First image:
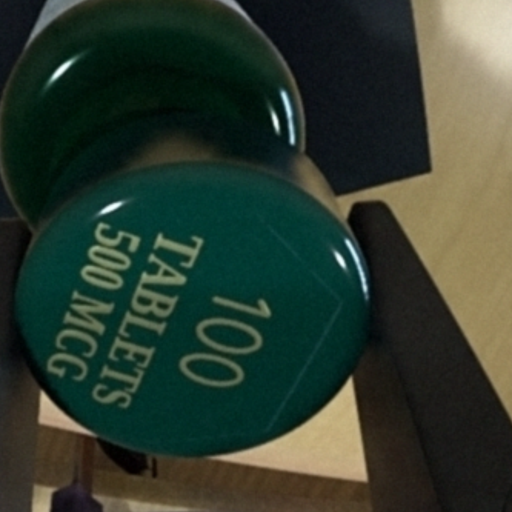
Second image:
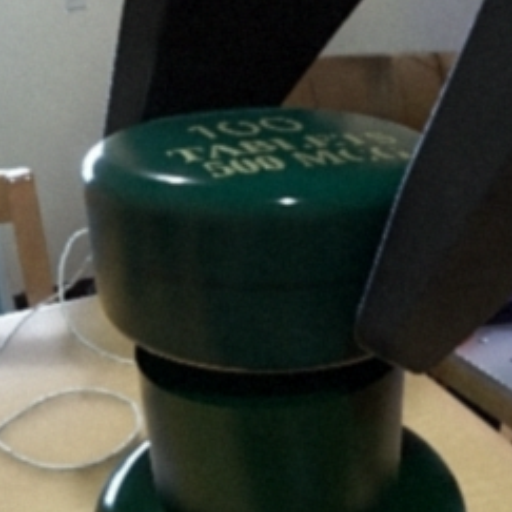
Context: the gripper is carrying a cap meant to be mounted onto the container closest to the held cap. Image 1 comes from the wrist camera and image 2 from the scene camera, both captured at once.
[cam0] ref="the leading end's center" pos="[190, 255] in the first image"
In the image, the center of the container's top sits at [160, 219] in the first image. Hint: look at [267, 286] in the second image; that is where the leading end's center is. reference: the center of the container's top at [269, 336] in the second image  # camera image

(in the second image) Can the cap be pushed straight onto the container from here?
No. Tilt the cap's rear end 2.9° to the left and 2.7° away from the viewer, pivoting on its leading end. Shift the cap 4.8 mm toward the viewer. Then push it straight on.
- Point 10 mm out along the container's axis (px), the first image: [165, 257]
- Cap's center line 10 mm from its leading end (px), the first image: [192, 298]
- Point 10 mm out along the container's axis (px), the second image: [264, 253]
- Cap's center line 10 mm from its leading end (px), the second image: [266, 205]
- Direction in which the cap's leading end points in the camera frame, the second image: [0.03, 0.85, 0.52]
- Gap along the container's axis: 4.2 mm
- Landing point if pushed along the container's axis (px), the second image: [269, 318]
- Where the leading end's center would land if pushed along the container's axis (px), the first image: [188, 239]
